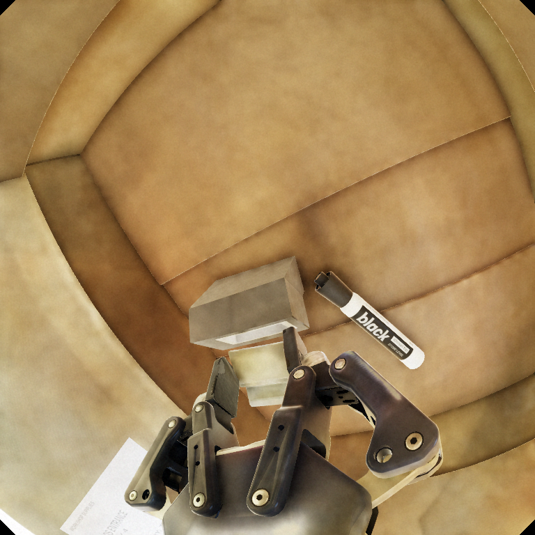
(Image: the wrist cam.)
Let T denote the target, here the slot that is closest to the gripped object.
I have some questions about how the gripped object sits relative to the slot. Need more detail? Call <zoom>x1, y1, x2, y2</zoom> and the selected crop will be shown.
<zoom>160, 290, 320, 450</zoom>
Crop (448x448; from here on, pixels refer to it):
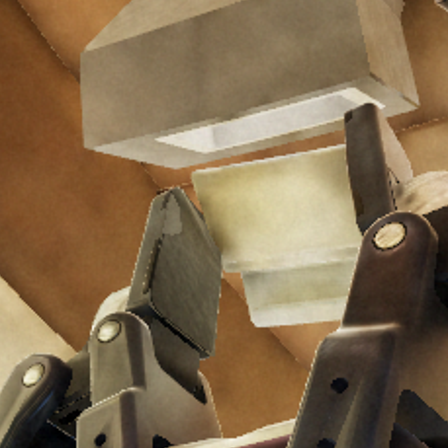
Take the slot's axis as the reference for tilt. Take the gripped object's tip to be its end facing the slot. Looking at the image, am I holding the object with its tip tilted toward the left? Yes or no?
Yes
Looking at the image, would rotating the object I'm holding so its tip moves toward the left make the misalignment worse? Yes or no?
Yes
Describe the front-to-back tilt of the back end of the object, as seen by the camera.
Leaning away from the camera
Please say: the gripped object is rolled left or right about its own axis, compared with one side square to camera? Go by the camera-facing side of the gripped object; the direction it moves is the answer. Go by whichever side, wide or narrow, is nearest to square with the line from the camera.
left
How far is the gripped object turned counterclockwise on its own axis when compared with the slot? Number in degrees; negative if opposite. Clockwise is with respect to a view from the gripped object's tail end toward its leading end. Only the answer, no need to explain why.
-1.8
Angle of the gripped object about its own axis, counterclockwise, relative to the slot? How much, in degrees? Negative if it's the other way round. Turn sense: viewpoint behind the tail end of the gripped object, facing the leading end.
-1.8
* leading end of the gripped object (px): (288, 154)
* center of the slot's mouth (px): (270, 124)
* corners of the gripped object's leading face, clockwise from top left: (188, 172), (224, 164), (386, 133), (365, 140)
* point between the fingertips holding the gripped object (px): (279, 174)
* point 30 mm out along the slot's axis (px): (289, 244)
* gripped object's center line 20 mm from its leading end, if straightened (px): (302, 237)
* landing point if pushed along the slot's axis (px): (282, 116)
